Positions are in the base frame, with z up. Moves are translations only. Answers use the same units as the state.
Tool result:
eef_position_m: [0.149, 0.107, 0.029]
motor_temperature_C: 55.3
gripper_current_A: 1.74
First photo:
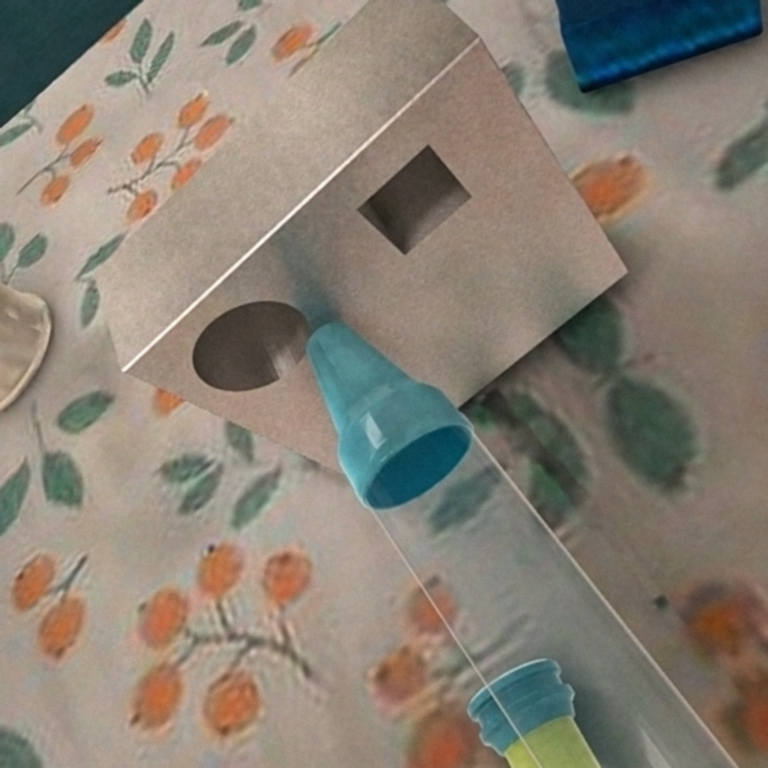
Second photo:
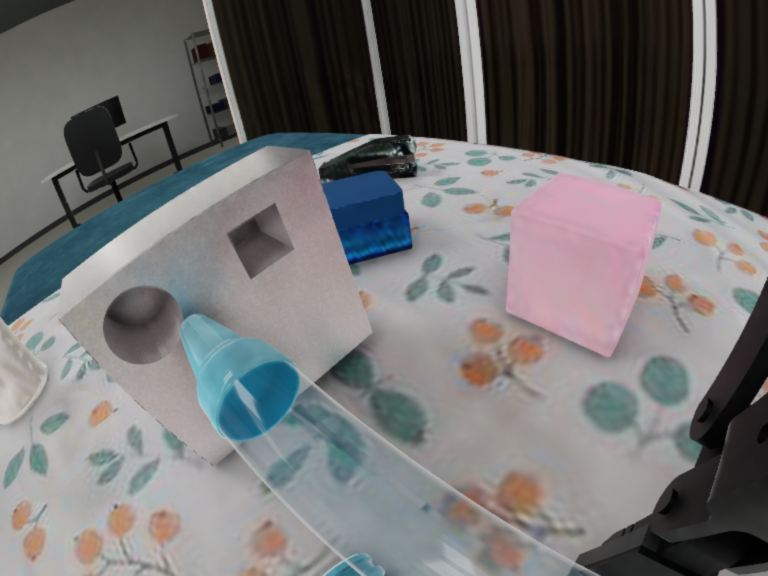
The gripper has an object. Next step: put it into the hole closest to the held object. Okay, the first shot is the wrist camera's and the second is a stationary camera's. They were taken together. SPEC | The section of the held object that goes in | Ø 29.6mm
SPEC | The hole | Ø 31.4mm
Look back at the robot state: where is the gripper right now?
[0.149, 0.107, 0.029]
